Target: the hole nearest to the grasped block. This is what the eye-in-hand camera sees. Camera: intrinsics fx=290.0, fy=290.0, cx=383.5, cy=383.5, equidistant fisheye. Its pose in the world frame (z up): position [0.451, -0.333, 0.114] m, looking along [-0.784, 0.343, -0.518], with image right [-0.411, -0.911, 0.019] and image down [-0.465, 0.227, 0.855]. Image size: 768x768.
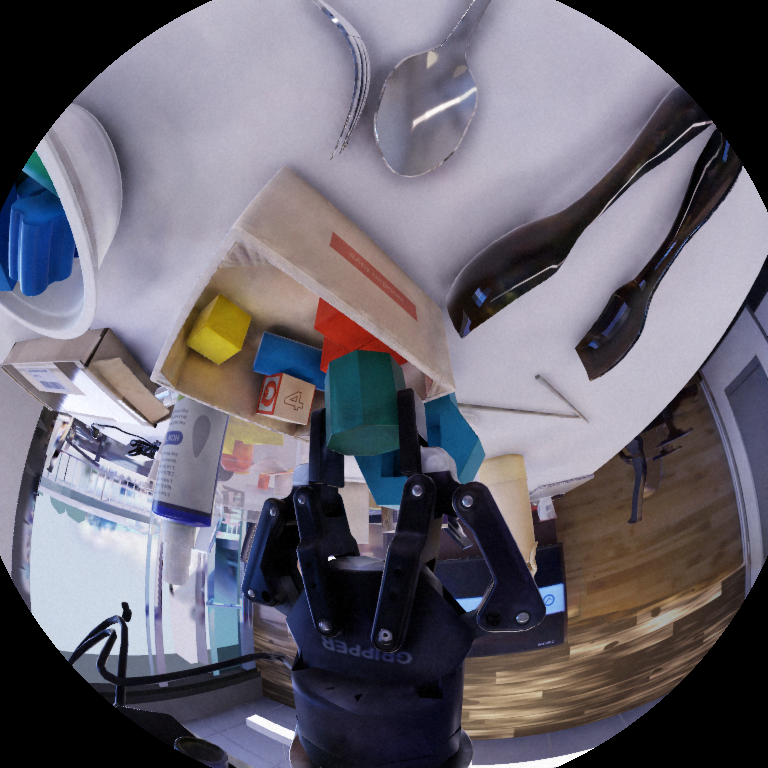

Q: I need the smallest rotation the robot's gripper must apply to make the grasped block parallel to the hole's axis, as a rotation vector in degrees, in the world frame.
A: [0, 2, -3]

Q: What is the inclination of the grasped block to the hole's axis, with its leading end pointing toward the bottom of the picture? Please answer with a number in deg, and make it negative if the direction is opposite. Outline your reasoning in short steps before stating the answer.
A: Leading end at [384, 418]
30 mm back along its center line: [355, 397]
If it were straight, that would be at [357, 395]
The difference has a component of 1.9 px toward the bottom of the picture
At about 1.89 px/mm, that's 1.9 / 1.89 = 1.0 mm
Its tail end leans asin(1.0 / 30) = 2° that way, so its leading end points toward the top of the picture
Answer: -2

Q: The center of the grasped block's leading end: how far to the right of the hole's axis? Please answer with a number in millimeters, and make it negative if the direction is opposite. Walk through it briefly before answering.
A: Leading end at [384, 418], hole at [410, 445]
Gap along the axis ≈ 50.0 mm
Pushed straight in, it lands at [413, 445]
Its miss has a component of 3.3 px right
Scale that way ≈ 1.37 px/mm
Offset = 3.3 / 1.37 = 2.4 mm
Answer: 2.4

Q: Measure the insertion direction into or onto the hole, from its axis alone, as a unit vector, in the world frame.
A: [-1.00, 0.00, 0.00]

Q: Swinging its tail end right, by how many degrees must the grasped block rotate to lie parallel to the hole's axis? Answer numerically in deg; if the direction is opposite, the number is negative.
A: 2

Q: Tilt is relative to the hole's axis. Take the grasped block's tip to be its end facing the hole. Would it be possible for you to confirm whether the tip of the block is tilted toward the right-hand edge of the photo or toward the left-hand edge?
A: It is tilted toward the right-hand edge.

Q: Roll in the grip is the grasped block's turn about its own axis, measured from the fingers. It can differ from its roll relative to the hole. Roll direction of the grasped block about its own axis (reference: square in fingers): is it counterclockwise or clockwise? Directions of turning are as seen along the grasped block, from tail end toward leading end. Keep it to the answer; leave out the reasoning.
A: counterclockwise

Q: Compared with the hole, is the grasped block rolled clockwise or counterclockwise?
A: counterclockwise

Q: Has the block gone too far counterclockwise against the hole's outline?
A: Yes

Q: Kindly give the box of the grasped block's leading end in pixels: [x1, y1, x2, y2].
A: [365, 383, 405, 456]

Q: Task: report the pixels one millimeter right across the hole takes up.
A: 1.4

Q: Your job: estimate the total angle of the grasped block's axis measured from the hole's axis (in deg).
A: 3
